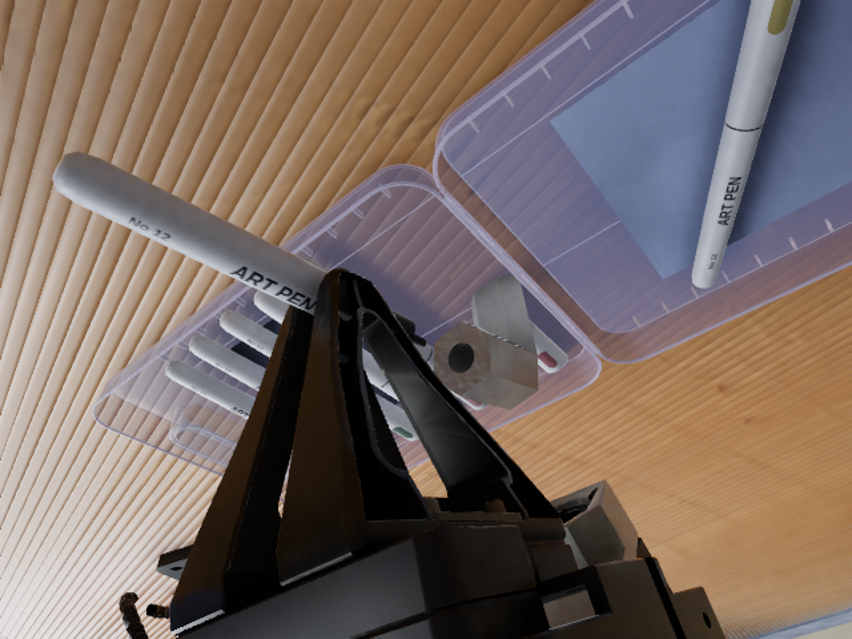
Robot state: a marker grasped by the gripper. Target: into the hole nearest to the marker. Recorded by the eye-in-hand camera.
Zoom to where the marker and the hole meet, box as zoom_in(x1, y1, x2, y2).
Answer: zoom_in(390, 280, 530, 420)
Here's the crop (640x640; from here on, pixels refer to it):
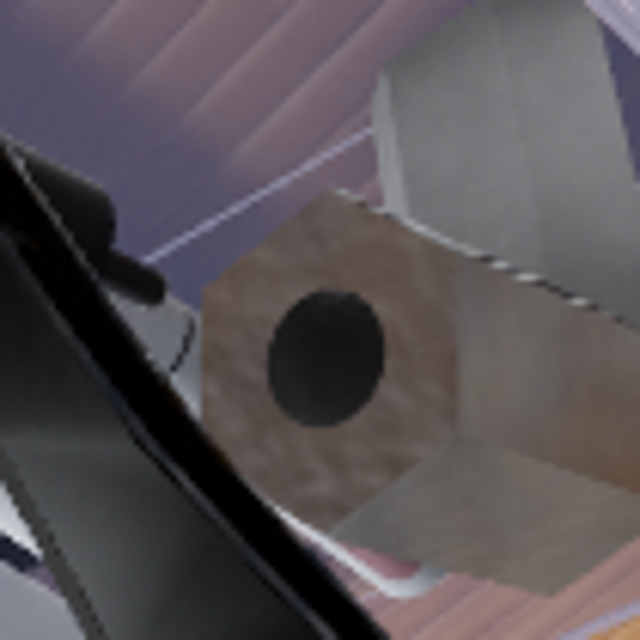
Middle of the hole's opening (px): (325, 358)
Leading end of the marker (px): (162, 295)
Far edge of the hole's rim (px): (271, 338)
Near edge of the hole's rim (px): (381, 378)
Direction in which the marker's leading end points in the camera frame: [0.67, 0.34, 0.66]
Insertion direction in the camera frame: [0.58, 0.24, 0.77]
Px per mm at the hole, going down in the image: 13.5
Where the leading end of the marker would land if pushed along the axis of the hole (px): (371, 370)
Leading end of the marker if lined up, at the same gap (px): (114, 282)

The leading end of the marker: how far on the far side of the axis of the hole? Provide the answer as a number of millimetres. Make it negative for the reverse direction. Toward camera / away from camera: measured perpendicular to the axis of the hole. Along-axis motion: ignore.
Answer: -4.2

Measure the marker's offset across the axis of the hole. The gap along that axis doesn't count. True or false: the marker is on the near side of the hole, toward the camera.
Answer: True

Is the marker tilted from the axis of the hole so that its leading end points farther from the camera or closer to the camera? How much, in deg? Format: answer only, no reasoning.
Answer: Closer, 9°

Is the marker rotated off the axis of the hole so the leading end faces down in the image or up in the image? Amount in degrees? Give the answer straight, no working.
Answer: Down, 4°
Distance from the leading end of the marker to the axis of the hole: 4.2 mm
